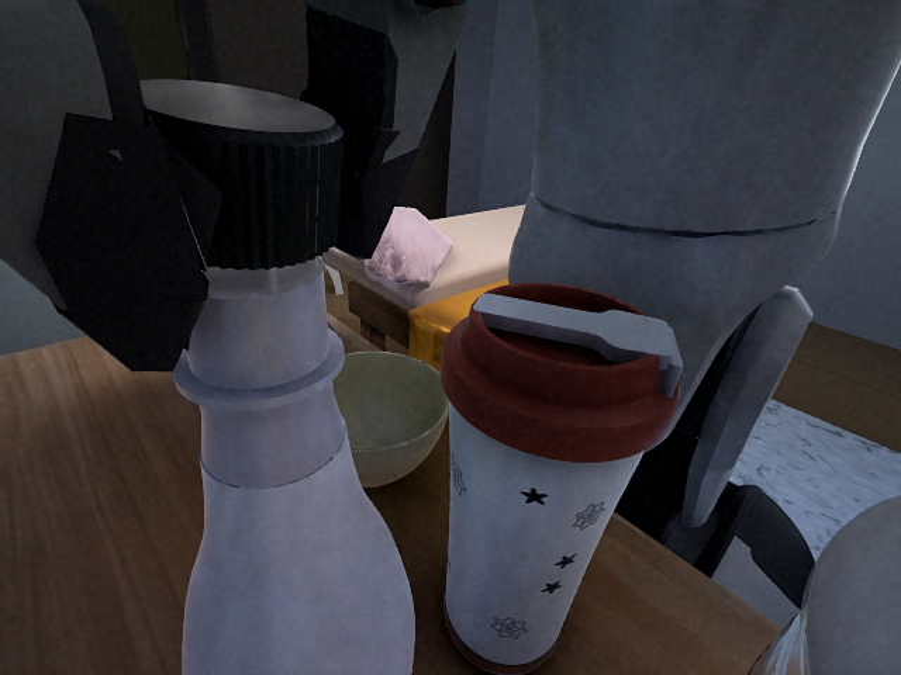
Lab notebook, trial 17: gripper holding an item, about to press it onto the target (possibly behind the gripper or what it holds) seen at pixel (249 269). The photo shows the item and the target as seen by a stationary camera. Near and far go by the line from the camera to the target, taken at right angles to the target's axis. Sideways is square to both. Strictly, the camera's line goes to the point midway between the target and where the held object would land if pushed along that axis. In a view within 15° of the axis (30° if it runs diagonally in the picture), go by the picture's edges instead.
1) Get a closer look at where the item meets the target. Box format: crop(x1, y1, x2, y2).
crop(60, 90, 340, 370)
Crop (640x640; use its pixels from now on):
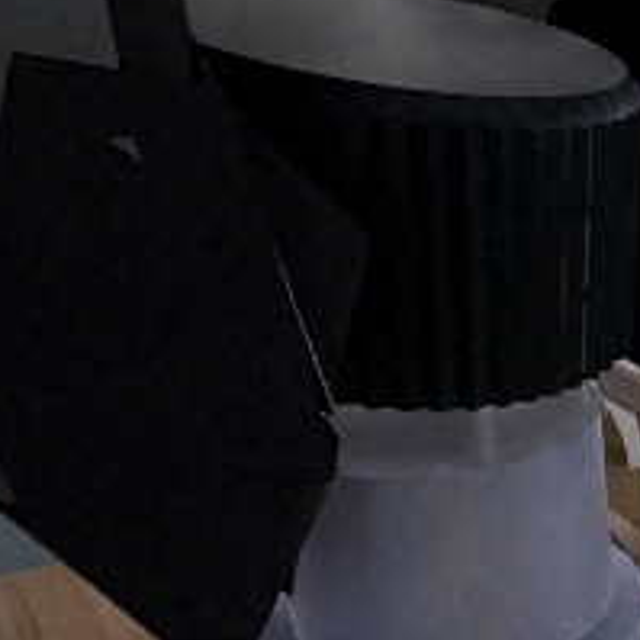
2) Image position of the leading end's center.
(419, 312)
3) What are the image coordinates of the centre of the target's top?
(431, 410)
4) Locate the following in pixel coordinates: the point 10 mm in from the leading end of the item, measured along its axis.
(411, 179)
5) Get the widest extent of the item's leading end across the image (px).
462
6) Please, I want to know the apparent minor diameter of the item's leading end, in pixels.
175
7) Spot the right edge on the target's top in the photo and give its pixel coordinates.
(598, 397)
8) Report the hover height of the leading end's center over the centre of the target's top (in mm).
8
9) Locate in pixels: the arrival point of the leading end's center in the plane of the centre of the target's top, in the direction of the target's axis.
(435, 411)
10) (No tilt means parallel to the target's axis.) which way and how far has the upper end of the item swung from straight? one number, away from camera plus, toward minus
-9°
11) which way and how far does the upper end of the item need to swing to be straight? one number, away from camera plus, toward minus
+9°
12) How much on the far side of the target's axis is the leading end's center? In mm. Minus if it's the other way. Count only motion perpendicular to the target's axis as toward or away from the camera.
0
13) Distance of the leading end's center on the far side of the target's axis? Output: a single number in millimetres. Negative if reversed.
0
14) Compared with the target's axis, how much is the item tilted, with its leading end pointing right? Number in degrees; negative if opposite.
-5
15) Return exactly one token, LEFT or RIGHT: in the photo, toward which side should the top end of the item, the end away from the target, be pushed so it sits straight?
LEFT
